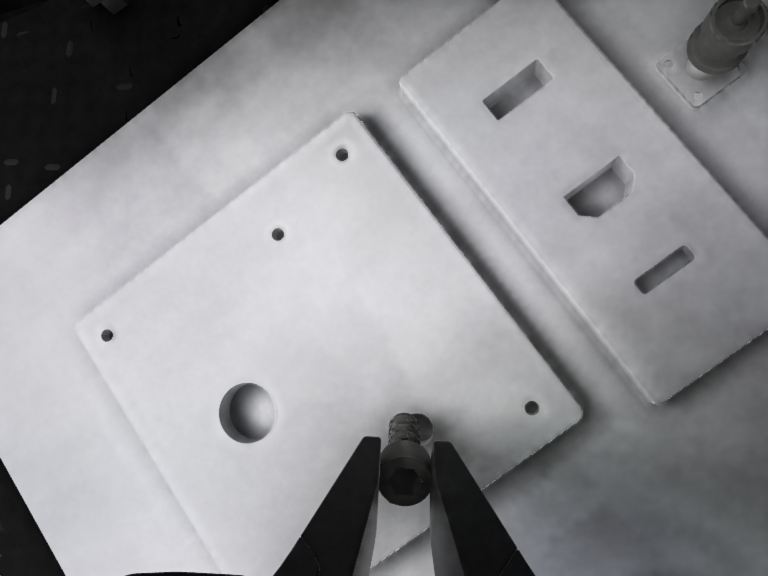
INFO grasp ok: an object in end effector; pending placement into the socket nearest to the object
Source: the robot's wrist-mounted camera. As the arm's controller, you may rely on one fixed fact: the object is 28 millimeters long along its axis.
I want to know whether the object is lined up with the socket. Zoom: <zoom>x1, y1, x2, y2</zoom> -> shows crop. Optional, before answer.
<zoom>330, 370, 470, 510</zoom>
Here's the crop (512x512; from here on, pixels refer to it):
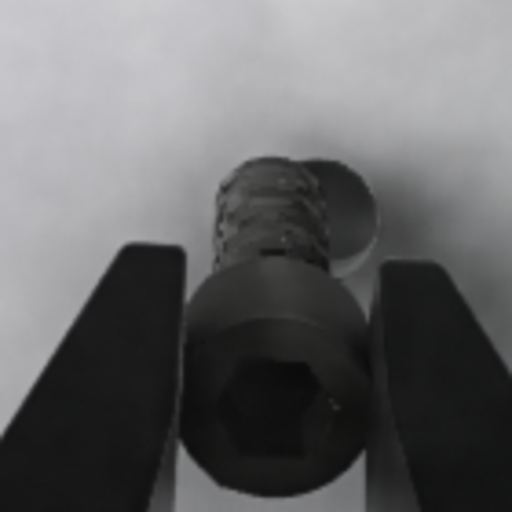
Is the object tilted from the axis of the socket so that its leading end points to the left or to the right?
left
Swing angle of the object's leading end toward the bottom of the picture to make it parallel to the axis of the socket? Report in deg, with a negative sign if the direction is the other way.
19
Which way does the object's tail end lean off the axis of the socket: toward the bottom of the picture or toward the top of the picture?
down
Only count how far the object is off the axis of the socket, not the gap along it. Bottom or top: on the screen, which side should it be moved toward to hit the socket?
bottom
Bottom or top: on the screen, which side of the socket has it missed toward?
top
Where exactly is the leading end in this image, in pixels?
[269, 203]
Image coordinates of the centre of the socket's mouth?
[318, 219]
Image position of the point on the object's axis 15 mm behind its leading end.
[272, 302]
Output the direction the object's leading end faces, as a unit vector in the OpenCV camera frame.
[0.02, -0.23, 0.97]
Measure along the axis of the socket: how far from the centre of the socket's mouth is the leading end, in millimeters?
Unclear from nearly end-on: about 0 to 8 mm. A look from the side would settle it.
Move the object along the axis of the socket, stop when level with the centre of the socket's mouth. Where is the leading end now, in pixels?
[276, 196]
